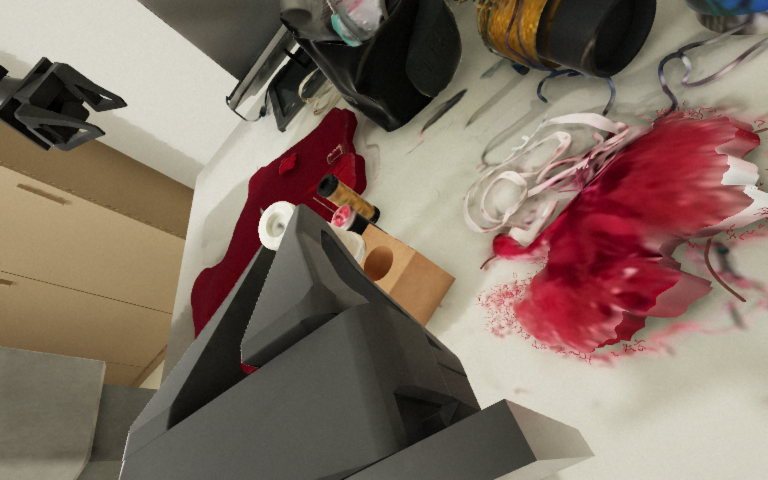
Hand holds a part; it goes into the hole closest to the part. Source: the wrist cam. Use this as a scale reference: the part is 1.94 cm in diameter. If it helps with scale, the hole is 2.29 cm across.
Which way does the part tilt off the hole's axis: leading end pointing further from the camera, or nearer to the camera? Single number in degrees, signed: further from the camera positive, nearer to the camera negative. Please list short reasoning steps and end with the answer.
If it were straight, the part would be seen about 53° from end-on
It's seen about 32° from end-on
Its back end leans 53 - 32 = 21° nearer to the camera, so its leading end points further from the camera
=> +21
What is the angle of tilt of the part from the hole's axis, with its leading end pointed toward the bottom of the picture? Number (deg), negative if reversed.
-6
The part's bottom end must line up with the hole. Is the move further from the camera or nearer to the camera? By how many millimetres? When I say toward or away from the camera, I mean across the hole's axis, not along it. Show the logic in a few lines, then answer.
Leading end at (351, 250), hole at (378, 263)
Gap along the axis ≈ 23.3 mm
Pushed straight in, it lands at (378, 266)
Its miss has a component of 2.3 px nearer to the camera
Scale that way ≈ 1.14 px/mm
Offset = 2.3 / 1.14 = 2.0 mm
=> further, 2.0 mm
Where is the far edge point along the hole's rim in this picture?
(367, 256)
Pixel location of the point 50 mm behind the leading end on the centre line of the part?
(288, 228)
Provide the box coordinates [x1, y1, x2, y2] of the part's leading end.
[336, 233, 367, 268]
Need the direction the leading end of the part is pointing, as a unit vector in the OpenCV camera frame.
[0.42, 0.21, 0.88]
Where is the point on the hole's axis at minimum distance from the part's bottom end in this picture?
(350, 247)
